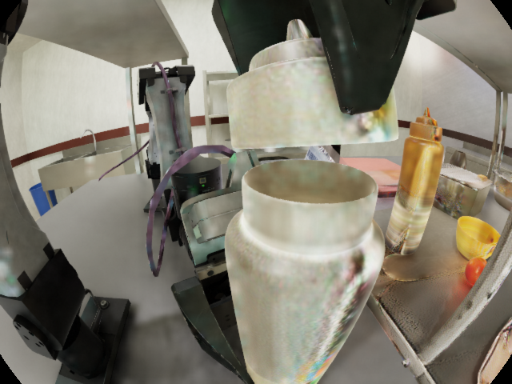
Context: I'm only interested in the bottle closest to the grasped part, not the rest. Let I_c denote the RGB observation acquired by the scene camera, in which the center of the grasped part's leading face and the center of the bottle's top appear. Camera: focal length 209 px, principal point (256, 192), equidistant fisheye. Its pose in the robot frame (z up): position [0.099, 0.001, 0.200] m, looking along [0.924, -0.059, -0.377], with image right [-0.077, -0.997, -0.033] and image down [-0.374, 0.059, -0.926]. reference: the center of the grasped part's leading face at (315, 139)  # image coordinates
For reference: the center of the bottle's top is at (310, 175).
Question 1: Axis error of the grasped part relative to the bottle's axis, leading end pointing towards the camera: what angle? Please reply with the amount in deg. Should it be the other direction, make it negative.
4.9

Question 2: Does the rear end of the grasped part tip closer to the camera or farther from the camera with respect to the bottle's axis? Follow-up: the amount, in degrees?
4.9° farther
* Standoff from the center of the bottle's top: 14.2 mm

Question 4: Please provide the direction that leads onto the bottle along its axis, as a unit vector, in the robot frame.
[0.00, 0.00, -1.00]
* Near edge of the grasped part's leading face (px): (314, 146)
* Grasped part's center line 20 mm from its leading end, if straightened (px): (315, 83)
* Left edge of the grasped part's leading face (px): (237, 146)
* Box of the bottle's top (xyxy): [242, 159, 378, 204]
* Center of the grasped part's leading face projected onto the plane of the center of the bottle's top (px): (313, 177)

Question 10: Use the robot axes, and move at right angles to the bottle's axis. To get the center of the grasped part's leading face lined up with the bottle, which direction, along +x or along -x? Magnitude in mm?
2.3 mm +x
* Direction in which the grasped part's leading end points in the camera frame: [0.11, 0.96, 0.27]

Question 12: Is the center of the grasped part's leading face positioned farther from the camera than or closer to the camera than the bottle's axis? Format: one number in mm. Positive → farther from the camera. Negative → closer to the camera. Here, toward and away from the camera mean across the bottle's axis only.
-2.0

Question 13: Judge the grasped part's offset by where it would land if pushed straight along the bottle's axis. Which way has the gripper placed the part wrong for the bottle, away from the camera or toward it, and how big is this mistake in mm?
Toward the camera, 2.0 mm.

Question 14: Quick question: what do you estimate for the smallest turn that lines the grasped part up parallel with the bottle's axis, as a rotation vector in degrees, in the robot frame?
[4, -7, 0]
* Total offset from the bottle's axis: 2.4 mm
